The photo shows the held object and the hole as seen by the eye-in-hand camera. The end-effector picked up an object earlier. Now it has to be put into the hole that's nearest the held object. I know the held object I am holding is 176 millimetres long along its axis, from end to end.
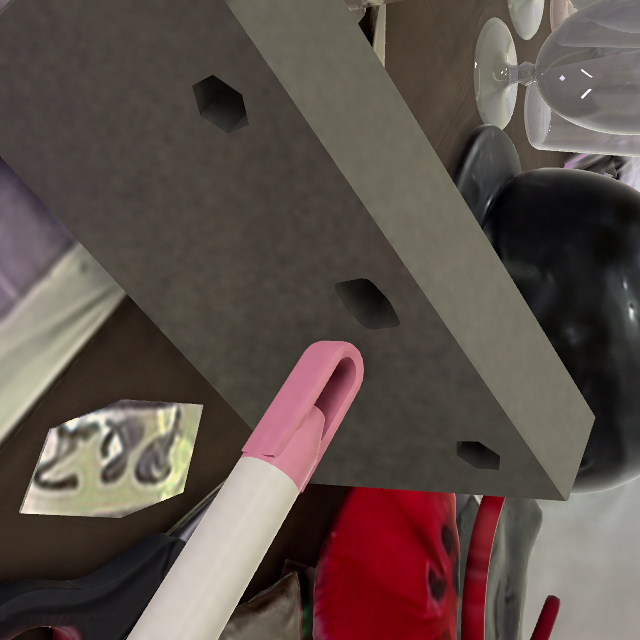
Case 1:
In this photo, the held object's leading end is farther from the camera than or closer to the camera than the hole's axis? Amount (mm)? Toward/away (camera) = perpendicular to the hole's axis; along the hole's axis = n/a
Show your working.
Leading end at (344, 348), hole at (367, 304)
Gap along the axis ≈ 14.3 mm
Pushed straight in, it lands at (372, 301)
Its miss has a component of 5.5 px closer to the camera
Scale that way ≈ 2.69 px/mm
Offset = 5.5 / 2.69 = 2.0 mm
Answer: 2.0 mm closer
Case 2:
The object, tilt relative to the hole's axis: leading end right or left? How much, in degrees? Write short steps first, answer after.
Leading end at (344, 348)
50 mm back along its center line: (220, 557)
If it were straight, that would be at (220, 556)
The difference has a component of 0.9 px right
At about 5.75 px/mm, that's 0.9 / 5.75 = 0.2 mm
Its tail end leans asin(0.2 / 50) = 0° that way
Answer: 0°
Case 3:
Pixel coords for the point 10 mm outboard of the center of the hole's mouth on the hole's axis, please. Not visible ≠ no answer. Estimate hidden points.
(347, 337)
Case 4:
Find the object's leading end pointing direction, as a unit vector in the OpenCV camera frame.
[0.45, -0.71, 0.54]
